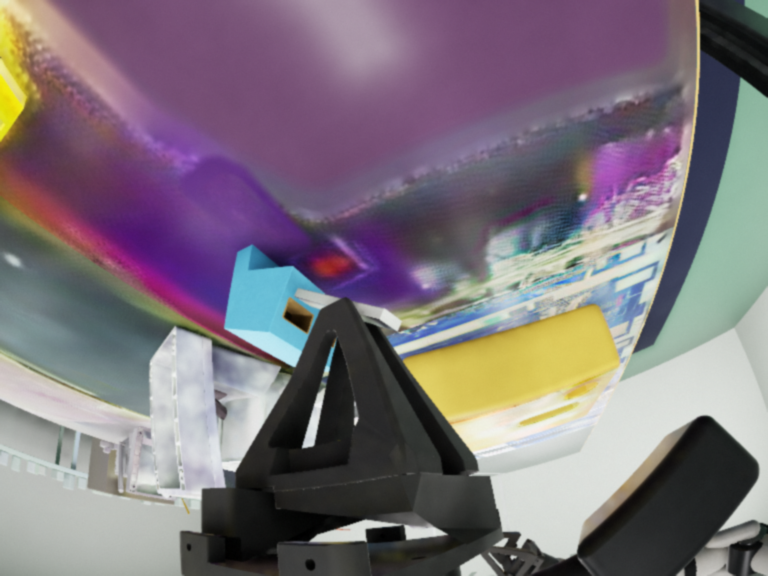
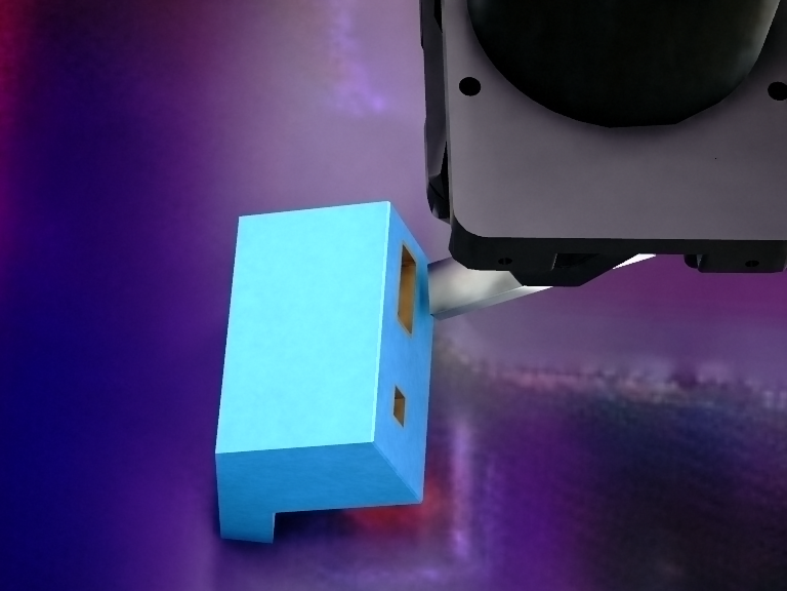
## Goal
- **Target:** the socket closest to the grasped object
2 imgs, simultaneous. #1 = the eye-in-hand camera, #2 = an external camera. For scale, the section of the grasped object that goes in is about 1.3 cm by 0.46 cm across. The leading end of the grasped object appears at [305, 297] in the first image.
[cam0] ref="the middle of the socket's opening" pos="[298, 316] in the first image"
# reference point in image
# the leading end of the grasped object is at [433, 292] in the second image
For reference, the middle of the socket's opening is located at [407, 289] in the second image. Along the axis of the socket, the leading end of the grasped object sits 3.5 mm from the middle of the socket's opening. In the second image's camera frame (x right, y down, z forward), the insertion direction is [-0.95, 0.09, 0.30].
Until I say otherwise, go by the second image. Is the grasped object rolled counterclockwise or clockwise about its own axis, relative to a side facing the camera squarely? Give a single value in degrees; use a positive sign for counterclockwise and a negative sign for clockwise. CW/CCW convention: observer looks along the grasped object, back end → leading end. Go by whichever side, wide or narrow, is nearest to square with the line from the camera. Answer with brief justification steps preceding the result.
Across its leading end, its midline runs from [432, 266] to [435, 318]
Square to the camera, that would run from [425, 265] to [442, 319]
So it's rolled about 29° clockwise
Answer: -29
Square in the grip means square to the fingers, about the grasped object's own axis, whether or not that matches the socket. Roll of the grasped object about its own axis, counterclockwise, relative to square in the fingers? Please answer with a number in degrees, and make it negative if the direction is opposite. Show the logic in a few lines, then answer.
Across its leading end, its midline runs from [432, 266] to [435, 318]
Square in the fingers, that would run from [432, 267] to [434, 317]
So it's rolled about 2° counterclockwise
Answer: 2
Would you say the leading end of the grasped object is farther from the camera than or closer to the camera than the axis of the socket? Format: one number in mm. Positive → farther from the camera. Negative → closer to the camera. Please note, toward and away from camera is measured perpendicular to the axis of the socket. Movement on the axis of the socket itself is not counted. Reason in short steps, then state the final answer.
The second image: leading end at [433, 292], socket at [407, 289]
The first image: leading end at [305, 297], socket at [298, 316]
Let g be the gap along the axis, d the offset away from the second image's camera, and s the offset downward in the second image
s ≈ 1.2 mm
In the second image it looks 6.0 mm out along the axis: 0.95 g + 0.3 d = 6.0
In the first image it looks -9.1 mm across the axis (down is positive): -1.0 d - 0.06 s = -9.1
Solving: g = 3.5 mm, d = 9.0 mm
Answer: 9.0
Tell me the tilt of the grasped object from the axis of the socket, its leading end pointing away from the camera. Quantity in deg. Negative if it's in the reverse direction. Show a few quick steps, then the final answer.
If it were straight, the grasped object would be seen about 73° from end-on
It's seen about 64° from end-on
Its back end leans 73 - 64 = 9° closer to the camera, so its leading end points farther from the camera
Answer: 9
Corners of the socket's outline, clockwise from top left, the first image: [290, 298], [312, 315], [307, 333], [283, 317]
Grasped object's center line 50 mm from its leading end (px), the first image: [381, 318]
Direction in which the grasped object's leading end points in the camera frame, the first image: [-0.75, -0.14, 0.65]
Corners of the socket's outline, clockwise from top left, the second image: [402, 243], [416, 263], [411, 335], [397, 316]
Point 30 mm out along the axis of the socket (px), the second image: [535, 277]
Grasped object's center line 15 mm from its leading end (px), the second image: [490, 275]
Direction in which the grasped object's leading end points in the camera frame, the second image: [-0.85, 0.26, 0.46]
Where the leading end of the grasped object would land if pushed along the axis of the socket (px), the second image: [419, 293]
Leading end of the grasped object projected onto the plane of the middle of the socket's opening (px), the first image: [300, 297]
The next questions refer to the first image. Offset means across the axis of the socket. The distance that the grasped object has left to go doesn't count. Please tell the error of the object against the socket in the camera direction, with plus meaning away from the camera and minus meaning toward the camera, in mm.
+1.1 mm
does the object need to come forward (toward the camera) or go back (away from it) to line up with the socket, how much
forward, 1.1 mm
